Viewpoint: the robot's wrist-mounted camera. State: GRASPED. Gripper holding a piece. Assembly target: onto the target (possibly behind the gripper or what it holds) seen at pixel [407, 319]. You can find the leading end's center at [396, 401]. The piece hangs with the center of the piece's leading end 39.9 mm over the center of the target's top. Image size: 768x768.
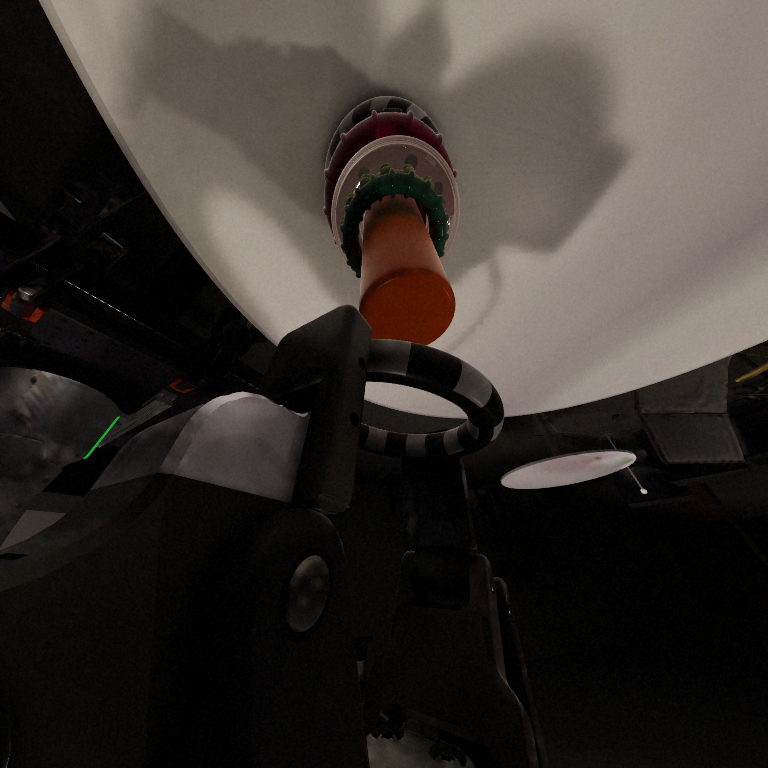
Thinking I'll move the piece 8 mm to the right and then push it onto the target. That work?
Not yet. Swing the piece's tail end 13° to the right, pivoting on its leading end. Then make that move, and guide it straight on.
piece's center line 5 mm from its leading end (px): [393, 415]
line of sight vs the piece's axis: 61°
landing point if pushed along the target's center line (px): [389, 321]
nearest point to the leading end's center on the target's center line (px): [420, 399]
